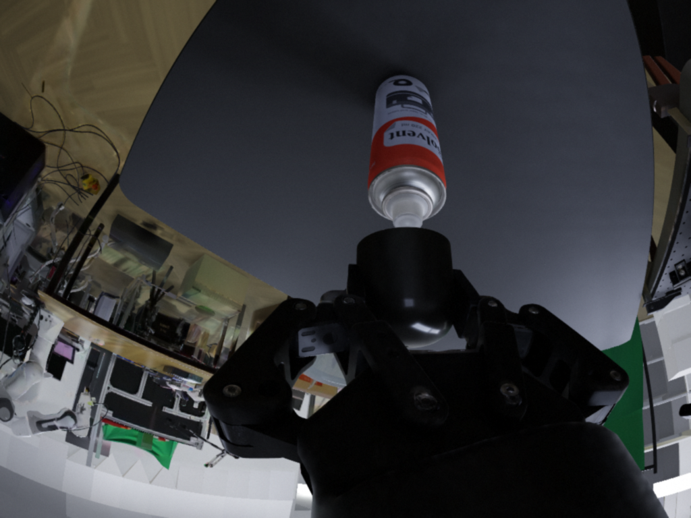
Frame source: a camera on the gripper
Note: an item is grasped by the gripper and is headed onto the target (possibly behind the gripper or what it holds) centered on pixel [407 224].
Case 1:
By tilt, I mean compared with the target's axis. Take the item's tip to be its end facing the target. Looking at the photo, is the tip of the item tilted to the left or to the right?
To the left.
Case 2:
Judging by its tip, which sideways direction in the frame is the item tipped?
Left
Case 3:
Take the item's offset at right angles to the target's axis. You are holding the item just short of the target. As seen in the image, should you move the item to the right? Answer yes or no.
Yes
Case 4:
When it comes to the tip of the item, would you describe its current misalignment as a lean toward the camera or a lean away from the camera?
Toward
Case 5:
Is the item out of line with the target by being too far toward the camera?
Yes
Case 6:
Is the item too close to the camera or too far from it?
Too close
